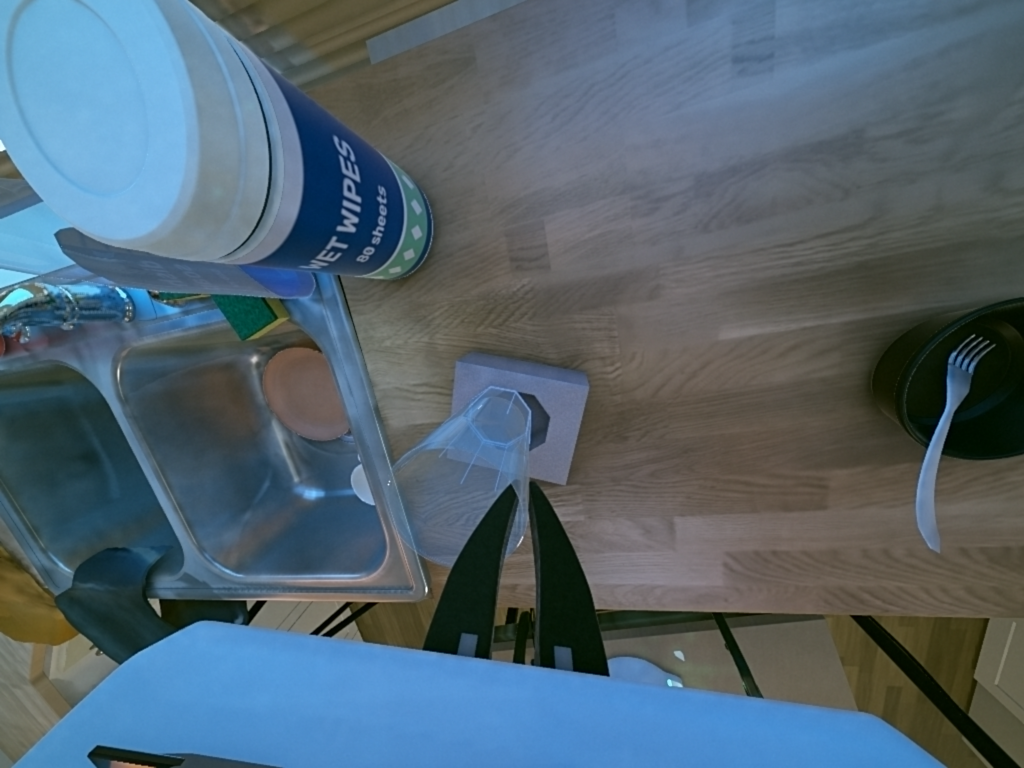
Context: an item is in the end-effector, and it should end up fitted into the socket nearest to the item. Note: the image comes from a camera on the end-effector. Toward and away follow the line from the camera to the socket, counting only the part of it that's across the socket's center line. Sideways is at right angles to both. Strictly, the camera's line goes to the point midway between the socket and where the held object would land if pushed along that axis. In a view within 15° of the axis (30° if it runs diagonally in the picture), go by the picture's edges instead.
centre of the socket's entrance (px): [514, 423]
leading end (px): [499, 416]
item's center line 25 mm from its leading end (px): [493, 427]
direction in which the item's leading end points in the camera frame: [0.15, -0.29, 0.95]
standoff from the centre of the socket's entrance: 3.0 mm
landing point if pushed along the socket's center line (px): [500, 415]

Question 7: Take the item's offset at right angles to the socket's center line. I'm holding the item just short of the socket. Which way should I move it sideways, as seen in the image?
Right.

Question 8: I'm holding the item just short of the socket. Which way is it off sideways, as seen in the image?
Left.
